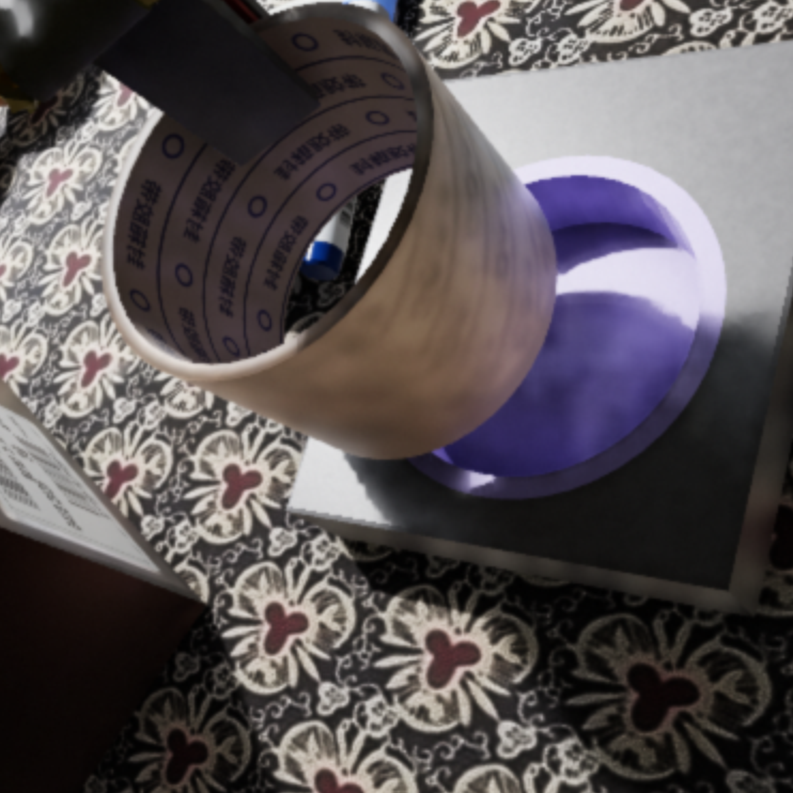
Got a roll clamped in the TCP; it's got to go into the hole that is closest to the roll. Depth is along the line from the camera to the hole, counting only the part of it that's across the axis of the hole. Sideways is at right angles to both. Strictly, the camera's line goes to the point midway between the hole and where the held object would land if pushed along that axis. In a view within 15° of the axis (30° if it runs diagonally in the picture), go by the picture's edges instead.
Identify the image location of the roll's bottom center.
(405, 303)
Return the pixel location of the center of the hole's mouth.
(531, 321)
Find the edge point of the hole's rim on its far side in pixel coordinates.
(443, 235)
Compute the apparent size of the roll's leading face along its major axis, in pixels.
326 px
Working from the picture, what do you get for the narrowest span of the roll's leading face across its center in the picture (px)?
260 px
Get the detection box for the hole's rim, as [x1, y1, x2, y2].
[388, 176, 699, 476]
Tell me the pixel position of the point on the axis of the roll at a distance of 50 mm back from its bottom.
(285, 213)
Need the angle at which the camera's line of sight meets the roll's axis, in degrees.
37°
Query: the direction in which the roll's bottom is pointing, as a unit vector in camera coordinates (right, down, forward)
[0.51, 0.21, 0.83]
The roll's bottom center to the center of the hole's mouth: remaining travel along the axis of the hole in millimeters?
15.3 mm
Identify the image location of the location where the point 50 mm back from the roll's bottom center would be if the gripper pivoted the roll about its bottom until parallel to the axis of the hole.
(286, 193)
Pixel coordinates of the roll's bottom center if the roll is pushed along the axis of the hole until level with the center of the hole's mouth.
(433, 330)
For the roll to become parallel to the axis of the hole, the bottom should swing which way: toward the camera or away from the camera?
toward
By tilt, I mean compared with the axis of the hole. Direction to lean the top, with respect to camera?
Away from the camera.
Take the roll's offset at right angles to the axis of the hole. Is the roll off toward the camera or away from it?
away
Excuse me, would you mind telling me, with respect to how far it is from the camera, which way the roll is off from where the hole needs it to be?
Too far from the camera
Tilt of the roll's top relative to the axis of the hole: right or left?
left
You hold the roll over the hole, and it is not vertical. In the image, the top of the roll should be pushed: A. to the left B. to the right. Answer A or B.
B
